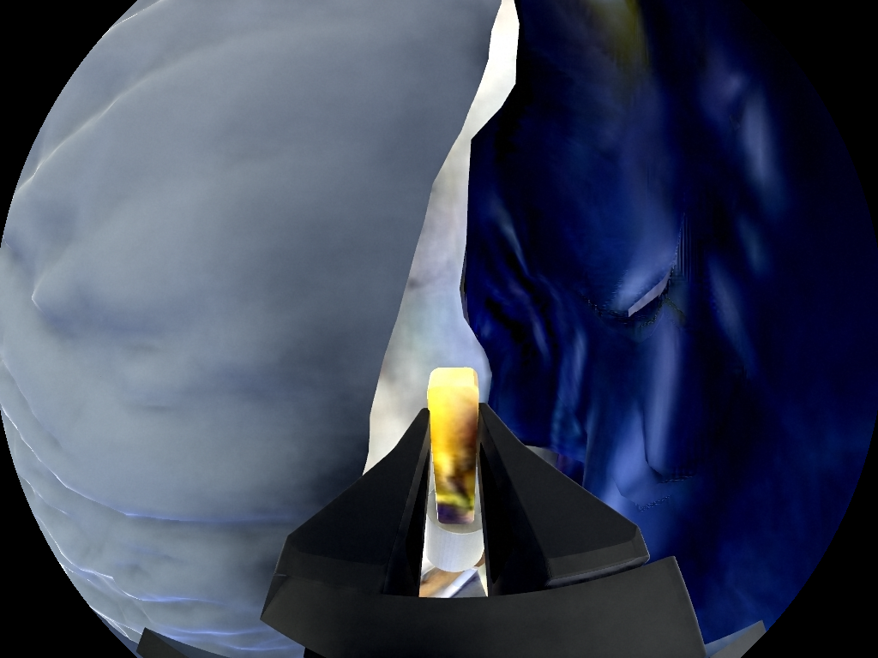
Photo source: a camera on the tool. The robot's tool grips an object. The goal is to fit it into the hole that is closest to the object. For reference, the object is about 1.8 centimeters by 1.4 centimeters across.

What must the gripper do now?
Swing the object's back end 5 degrees to the right, pivoting on its leading end. Turn it 14 degrees anticlockwise, as seen from its back end. Shift the object 1.8 mm to the right and 10.4 mm further from the camera. Then slide it straight in.
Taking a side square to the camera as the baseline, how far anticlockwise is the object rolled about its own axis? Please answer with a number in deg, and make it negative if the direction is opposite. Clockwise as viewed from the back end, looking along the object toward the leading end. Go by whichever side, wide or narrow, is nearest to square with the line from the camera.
-2
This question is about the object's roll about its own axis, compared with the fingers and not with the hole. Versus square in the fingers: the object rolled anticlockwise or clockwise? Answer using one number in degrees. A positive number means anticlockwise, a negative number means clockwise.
-3
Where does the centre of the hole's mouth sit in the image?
(461, 505)
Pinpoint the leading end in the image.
(456, 514)
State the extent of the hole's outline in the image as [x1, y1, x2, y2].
[440, 492, 481, 518]
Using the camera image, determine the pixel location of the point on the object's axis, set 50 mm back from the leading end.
(455, 448)
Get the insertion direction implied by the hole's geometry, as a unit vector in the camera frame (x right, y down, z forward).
[-0.04, 0.93, 0.36]
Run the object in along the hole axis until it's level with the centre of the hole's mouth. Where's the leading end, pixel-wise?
(455, 519)
